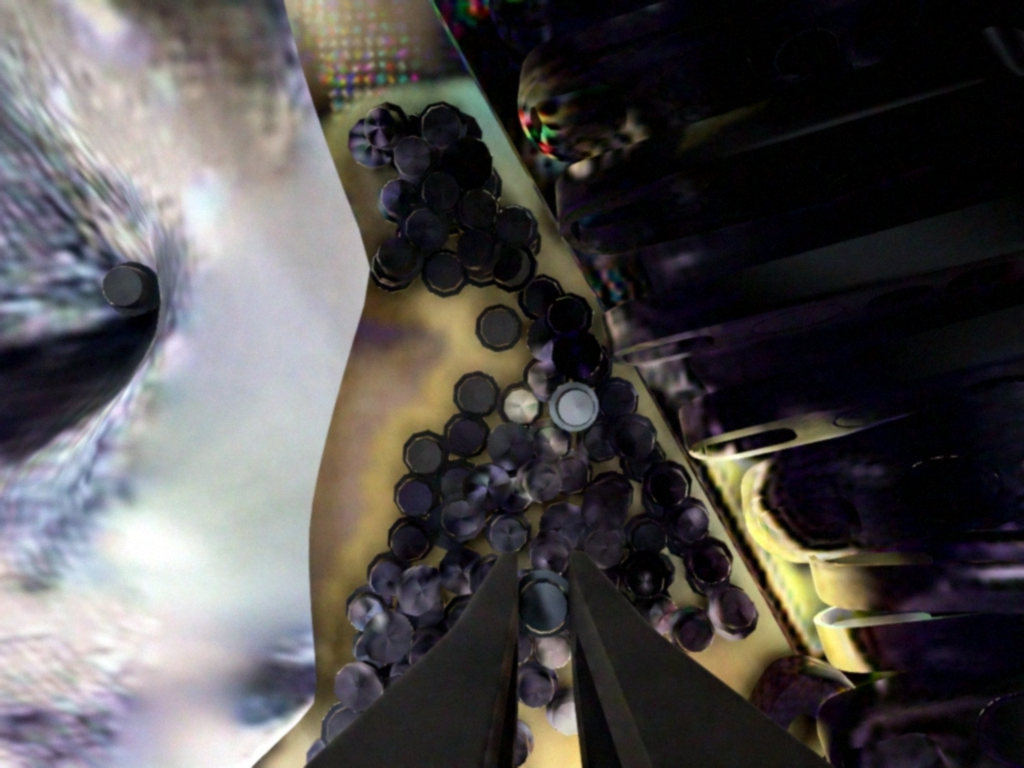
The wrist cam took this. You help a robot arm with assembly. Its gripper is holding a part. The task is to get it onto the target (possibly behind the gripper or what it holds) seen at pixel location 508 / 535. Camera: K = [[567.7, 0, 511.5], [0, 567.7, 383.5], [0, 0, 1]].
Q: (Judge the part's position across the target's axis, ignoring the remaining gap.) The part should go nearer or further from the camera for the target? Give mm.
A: Nearer, 4.1 mm.

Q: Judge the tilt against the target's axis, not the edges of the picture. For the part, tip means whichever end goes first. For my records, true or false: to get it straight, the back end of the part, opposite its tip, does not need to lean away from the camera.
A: False

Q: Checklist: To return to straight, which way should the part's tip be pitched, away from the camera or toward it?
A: The tip should be pitched 13° toward the camera.

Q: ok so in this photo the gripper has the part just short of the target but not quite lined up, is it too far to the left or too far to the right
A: too far to the right

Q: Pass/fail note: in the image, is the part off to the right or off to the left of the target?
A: Off to the right
